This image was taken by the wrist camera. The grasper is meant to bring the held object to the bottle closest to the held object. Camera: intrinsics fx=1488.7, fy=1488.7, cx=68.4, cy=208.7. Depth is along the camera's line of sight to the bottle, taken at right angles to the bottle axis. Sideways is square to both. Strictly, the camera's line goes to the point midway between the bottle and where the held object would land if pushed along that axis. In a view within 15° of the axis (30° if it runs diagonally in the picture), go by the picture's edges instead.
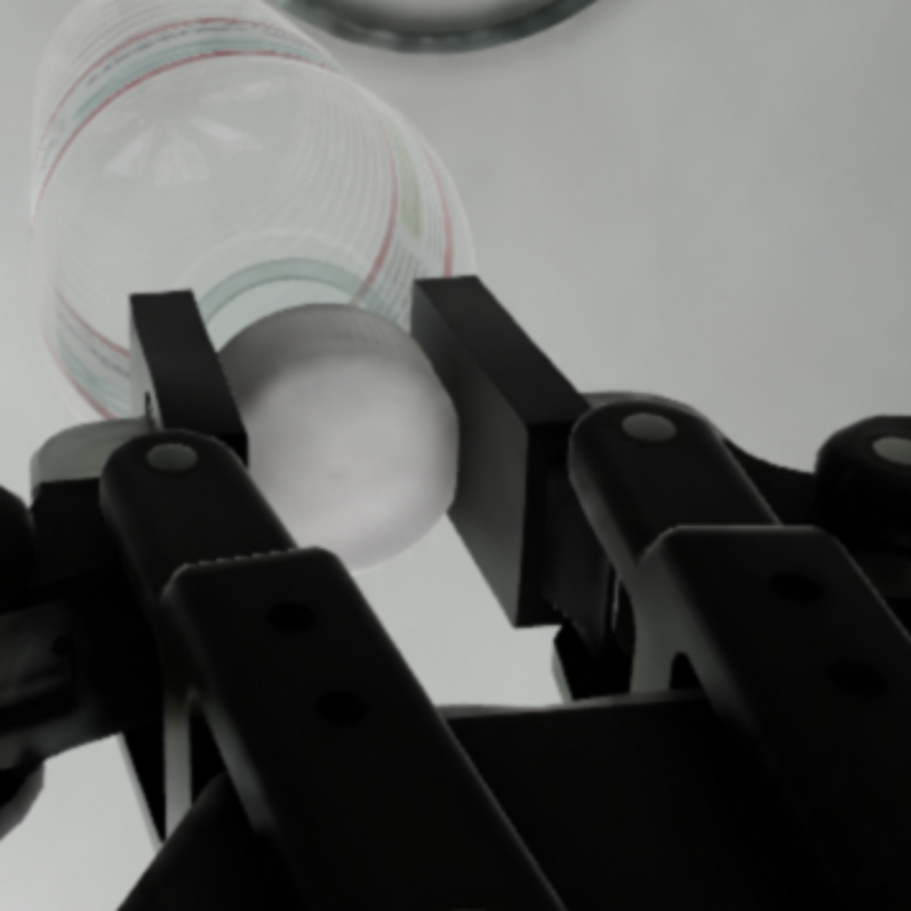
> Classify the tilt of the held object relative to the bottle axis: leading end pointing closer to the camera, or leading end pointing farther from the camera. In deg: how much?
Closer, 5°
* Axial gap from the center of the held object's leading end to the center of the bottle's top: 12.9 mm
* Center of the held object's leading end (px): [315, 418]
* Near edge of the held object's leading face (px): [267, 314]
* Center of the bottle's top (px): [290, 376]
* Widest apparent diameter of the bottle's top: 243 px
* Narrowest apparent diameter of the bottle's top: 219 px
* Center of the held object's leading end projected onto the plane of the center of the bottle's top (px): [295, 375]
